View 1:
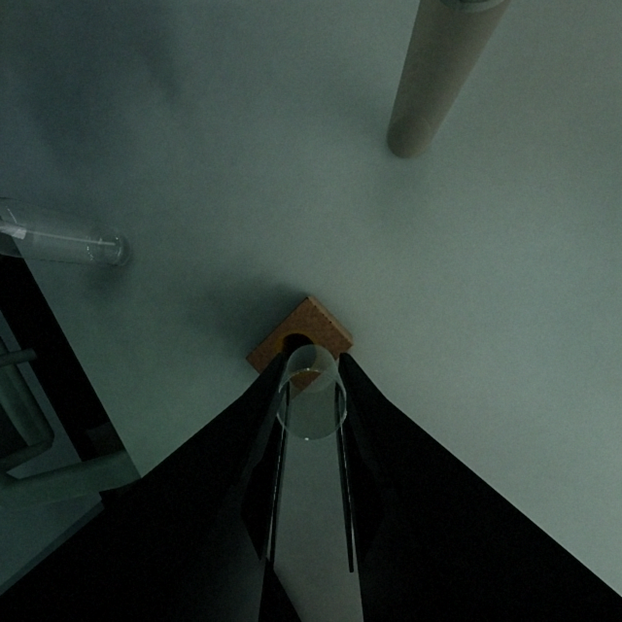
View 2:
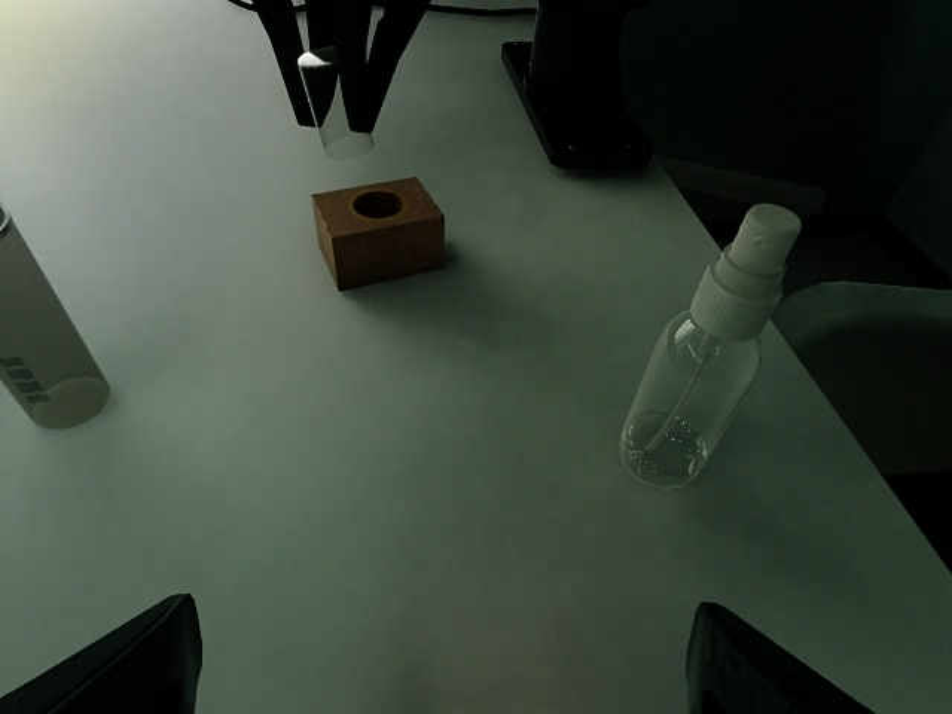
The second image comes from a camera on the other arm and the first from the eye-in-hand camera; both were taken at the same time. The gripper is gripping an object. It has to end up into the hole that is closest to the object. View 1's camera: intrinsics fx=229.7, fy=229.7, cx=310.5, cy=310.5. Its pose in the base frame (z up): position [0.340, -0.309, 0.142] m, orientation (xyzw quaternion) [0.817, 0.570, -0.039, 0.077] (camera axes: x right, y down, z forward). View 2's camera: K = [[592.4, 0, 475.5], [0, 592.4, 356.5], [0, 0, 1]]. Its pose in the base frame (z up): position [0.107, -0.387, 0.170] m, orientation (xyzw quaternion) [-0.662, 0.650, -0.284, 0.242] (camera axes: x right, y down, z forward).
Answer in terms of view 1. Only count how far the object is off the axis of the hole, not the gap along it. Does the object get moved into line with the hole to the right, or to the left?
left
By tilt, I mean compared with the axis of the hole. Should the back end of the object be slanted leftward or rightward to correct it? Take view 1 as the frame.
It should be slanted leftward.
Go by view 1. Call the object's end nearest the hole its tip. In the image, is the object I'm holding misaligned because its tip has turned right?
No
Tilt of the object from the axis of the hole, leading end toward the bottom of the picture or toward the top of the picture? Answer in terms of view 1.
down
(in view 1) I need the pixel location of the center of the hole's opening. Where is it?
[296, 353]
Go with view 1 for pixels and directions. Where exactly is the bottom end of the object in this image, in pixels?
[311, 368]
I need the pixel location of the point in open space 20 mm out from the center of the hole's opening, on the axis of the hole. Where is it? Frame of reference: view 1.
[288, 363]
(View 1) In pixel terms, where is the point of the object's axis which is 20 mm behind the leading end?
[311, 382]
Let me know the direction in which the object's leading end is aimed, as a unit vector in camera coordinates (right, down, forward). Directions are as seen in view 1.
[0.00, -0.03, 1.00]
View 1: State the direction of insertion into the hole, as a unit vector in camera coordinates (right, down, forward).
[0.15, -0.08, 0.98]
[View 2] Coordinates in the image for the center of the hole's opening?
[378, 204]
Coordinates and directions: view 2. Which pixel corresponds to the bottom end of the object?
[349, 147]
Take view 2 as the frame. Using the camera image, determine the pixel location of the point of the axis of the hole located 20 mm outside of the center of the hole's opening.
[375, 167]
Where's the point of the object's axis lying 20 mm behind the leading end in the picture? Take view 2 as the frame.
[337, 105]
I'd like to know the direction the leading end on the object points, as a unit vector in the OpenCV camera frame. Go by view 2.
[0.10, 0.69, 0.72]
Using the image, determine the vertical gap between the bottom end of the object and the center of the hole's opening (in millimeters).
26.8
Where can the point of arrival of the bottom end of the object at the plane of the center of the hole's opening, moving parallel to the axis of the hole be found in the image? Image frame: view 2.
[354, 198]
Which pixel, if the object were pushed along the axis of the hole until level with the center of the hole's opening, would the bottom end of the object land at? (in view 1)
[318, 353]
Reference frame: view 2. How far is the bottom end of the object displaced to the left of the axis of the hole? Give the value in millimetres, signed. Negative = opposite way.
11.5
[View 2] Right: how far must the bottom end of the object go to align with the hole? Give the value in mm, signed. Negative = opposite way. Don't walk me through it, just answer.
11.5
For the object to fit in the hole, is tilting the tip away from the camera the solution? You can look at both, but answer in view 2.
Yes
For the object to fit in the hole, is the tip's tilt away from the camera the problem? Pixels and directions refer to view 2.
No
